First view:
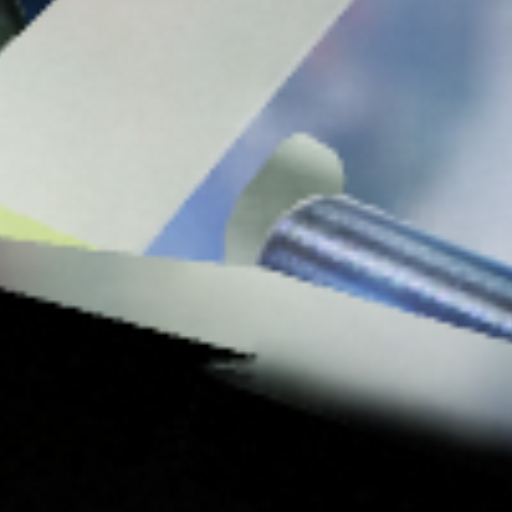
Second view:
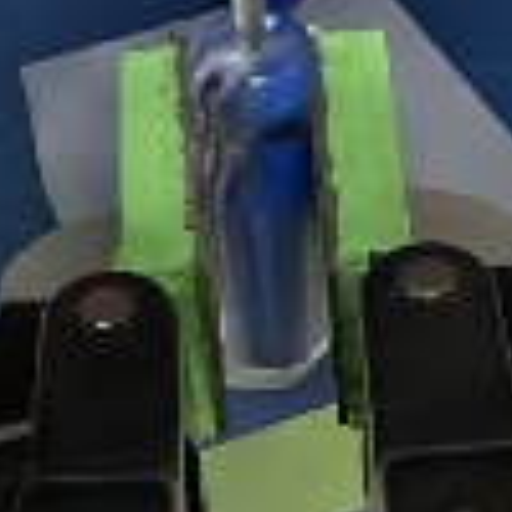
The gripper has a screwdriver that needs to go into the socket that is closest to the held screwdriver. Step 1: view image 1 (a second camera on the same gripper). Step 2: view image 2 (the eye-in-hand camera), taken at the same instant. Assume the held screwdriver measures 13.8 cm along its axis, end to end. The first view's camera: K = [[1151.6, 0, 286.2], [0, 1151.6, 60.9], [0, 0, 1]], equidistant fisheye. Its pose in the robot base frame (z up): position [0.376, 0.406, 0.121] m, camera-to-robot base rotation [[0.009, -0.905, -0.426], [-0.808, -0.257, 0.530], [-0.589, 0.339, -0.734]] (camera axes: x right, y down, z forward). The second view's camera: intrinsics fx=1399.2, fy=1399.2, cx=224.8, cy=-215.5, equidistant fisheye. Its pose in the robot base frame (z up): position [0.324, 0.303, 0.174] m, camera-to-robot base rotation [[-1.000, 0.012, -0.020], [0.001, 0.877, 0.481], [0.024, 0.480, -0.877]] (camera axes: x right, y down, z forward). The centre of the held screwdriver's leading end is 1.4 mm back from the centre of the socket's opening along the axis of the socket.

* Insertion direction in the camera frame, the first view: [-0.81, -0.21, 0.55]
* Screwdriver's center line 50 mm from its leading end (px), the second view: (255,102)
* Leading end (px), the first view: (294,264)
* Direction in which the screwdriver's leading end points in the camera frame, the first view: [-0.72, -0.24, 0.66]
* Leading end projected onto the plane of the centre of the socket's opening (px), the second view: (273,339)
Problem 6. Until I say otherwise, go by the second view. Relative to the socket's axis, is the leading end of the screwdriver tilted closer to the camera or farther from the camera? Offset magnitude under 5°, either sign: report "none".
Farther
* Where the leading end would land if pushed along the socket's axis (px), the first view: (281,260)
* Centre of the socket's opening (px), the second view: (258,335)
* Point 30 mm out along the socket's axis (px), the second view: (248,185)
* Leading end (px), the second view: (273,333)
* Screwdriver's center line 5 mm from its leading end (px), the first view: (335,284)
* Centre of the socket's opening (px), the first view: (286,237)
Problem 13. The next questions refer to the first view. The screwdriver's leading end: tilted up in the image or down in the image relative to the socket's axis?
Up
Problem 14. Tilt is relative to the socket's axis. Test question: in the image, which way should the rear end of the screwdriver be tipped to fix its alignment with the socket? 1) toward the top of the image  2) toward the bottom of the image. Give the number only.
1
